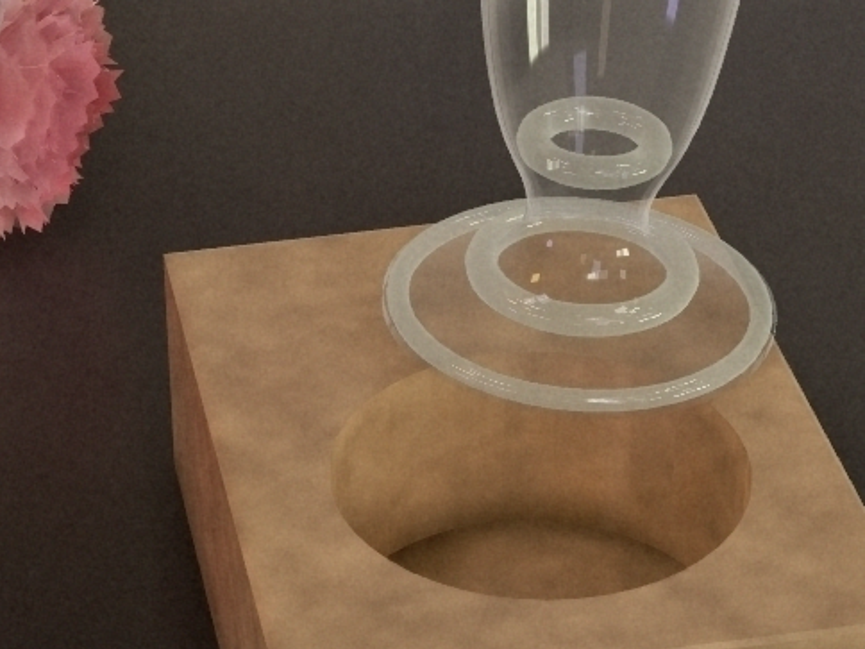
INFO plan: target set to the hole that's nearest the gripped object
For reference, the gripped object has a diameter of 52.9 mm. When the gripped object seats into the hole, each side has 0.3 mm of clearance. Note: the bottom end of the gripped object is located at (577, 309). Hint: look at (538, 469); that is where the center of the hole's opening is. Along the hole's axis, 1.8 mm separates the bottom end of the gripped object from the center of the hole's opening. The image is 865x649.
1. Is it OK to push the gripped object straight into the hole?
No. Swing the gripped object's top 3° left, pivoting on its bottom. Move the gripped object 0.0043 m left and 0.0346 m closer to the camera. Then push it straight in.
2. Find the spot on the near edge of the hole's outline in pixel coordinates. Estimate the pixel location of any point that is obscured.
(533, 599)
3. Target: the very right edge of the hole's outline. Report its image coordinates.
(752, 476)
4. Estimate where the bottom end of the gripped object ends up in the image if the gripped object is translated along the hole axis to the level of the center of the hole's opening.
(577, 320)
